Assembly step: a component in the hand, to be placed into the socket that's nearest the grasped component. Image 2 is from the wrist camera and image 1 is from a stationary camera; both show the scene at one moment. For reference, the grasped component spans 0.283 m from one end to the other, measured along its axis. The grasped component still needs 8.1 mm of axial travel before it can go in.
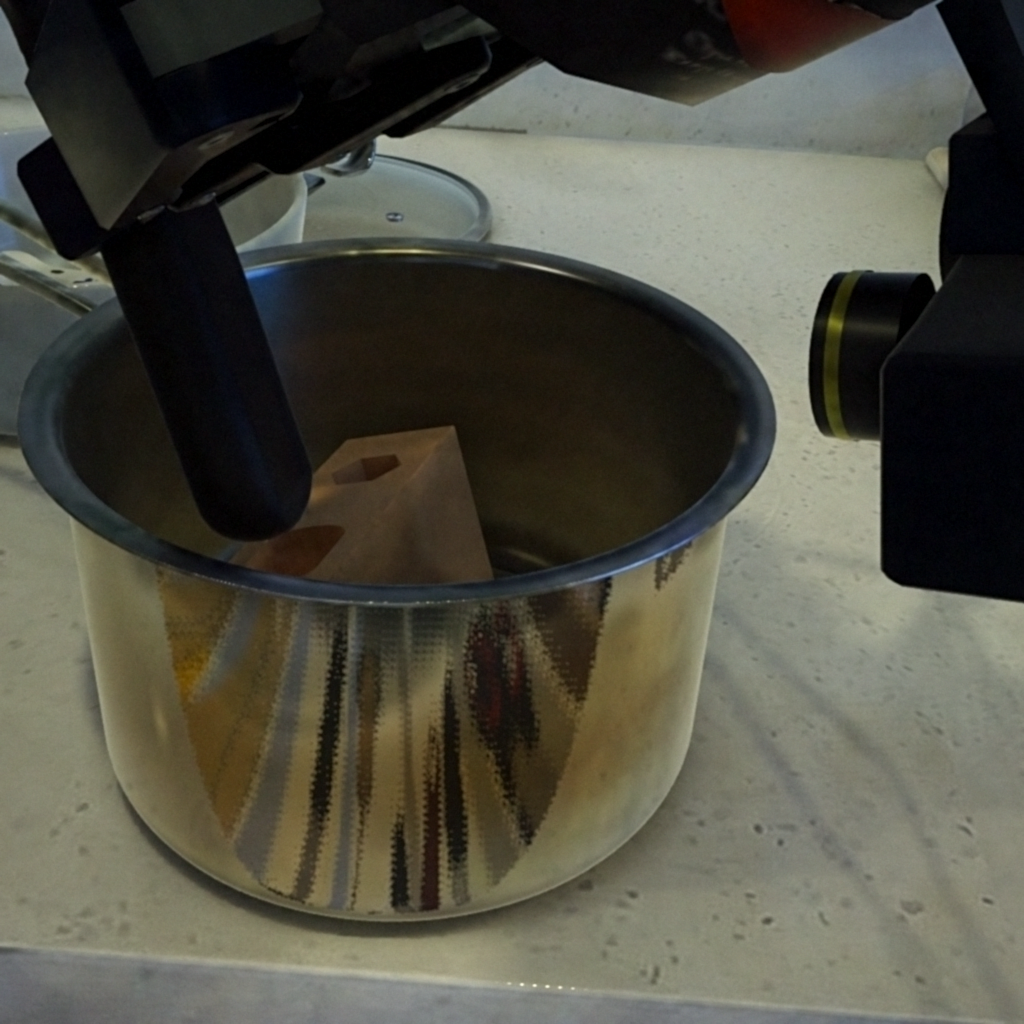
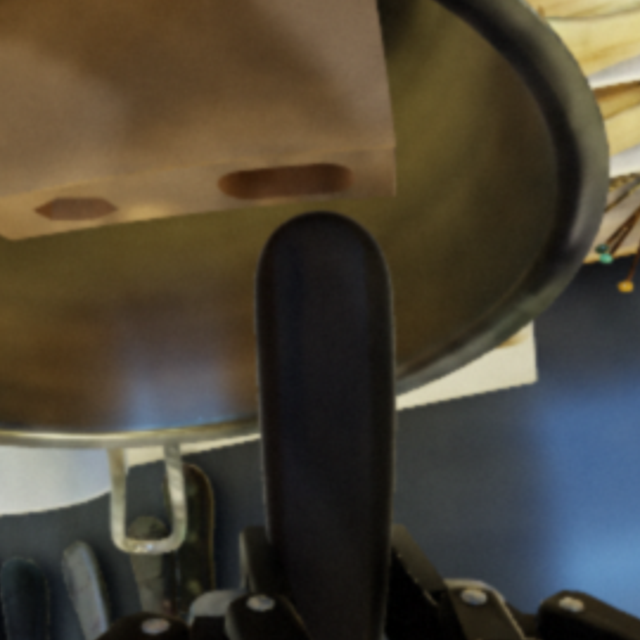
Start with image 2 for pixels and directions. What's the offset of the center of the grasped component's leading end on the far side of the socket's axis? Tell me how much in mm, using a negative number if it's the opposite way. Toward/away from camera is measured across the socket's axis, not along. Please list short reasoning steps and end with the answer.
Image 2: leading end at [318, 212], socket at [286, 182]
Image 1: leading end at [274, 535], socket at [290, 554]
Let g be the gap along the axis, d the offset away from image 2's camera, and s the offset to the right in image 2
s ≈ 6.6 mm
In image 2 it looks 6.9 mm out along the axis: 0.95 g + 0.32 d - 0.01 s = 6.9
In image 1 it looks -2.2 mm across the axis (right is positive): -0.8 d - 0.6 s = -2.2
Solving: g = 8.1 mm, d = -2.2 mm
=> -2.2

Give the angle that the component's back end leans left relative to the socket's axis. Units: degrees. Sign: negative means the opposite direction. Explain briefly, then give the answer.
Leading end at [318, 212]
50 mm back along its center line: [329, 439]
If it were straight, that would be at [330, 440]
The difference has a component of 1.3 px left
At about 4.62 px/mm, that's 1.3 / 4.62 = 0.3 mm
Its back end leans asin(0.3 / 50) = 0° that way
=> 0

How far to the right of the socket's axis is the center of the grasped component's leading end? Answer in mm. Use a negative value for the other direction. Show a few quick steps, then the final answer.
Leading end at [318, 212], socket at [286, 182]
Gap along the axis ≈ 8.1 mm
Pushed straight in, it lands at [315, 177]
Its miss has a component of 29.7 px right
Scale that way ≈ 4.52 px/mm
Offset = 29.7 / 4.52 = 6.6 mm
=> 6.6

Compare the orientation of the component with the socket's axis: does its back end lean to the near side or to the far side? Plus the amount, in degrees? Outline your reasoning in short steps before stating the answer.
If it were straight, the component would be seen about 73° from end-on
It's seen about 78° from end-on
Its back end leans 78 - 73 = 5° to the far side, so its leading end points to the near side
=> far side, 5°
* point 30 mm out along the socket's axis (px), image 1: [252, 435]
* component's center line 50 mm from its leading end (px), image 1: [192, 326]
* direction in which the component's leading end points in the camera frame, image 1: [0.29, 0.90, 0.34]
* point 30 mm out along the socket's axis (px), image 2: [294, 312]
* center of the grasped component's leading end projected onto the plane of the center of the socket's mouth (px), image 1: [284, 566]

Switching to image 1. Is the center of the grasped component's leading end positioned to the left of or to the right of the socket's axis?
left

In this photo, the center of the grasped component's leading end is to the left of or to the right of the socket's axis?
left
